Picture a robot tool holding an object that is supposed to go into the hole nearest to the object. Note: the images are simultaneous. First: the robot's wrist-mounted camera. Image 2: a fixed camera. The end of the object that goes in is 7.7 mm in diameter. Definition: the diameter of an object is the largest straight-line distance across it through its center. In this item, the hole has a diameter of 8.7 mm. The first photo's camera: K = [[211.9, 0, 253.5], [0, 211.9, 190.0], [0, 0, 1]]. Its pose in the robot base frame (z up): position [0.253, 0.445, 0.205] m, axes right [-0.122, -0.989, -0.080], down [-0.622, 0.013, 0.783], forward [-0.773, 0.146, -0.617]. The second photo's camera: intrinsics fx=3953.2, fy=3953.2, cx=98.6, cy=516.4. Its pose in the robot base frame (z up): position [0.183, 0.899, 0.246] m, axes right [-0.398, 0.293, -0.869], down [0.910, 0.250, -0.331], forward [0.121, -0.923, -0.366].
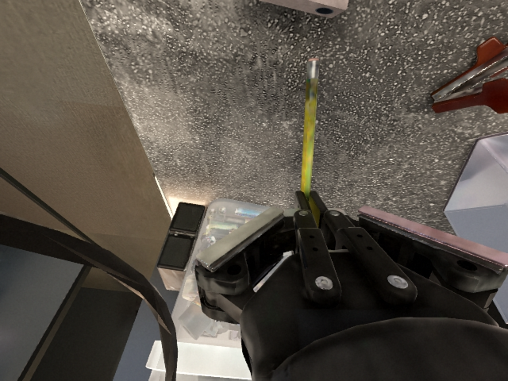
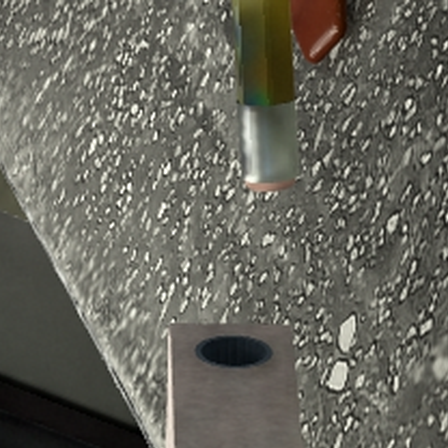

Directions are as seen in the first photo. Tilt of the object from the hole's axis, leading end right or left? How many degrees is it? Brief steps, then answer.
Leading end at (313, 58)
50 mm back along its center line: (308, 139)
If it were straight, that would be at (295, 138)
The difference has a component of 12.5 px right
At about 1.4 px/mm, that's 12.5 / 1.4 = 8.9 mm
Its rear end leans asin(8.9 / 50) = 10° that way, so its leading end points left
So: left, 10 deg
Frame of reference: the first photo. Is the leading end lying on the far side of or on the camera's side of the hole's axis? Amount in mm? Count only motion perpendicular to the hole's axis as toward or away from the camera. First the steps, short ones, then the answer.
The first photo: leading end at (313, 58), hole at (324, 11)
The second photo: leading end at (271, 187), hole at (233, 351)
Let g be the gap along the axis, d the offset away from the first photo's camera, and s the offset to the right in the first photo
s ≈ -0.4 mm
In the first photo it looks 23.0 mm out along the axis: 0.96 g + 0.28 d = 23.0
In the second photo it looks 4.2 mm across the axis (right is positive): 0.91 d - 0.42 s = 4.2
Solving: g = 22.7 mm, d = 4.4 mm
So: far side, 4.4 mm
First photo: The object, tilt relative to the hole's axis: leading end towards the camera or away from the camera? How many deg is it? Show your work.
If it were straight, the object would be seen about 82° from end-on
It's seen about 81° from end-on
Its rear end leans 82 - 81 = 1° towards the camera, so its leading end points away from the camera
So: away, 1 deg
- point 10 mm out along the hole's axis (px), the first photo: (319, 32)
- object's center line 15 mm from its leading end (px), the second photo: (265, 73)
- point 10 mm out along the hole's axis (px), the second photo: (235, 281)
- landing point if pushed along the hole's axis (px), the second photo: (265, 347)
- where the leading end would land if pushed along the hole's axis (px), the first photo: (322, 13)
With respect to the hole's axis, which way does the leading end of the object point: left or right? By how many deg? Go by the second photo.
right, 5 deg
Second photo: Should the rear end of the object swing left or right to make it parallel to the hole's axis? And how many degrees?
right, 5 deg
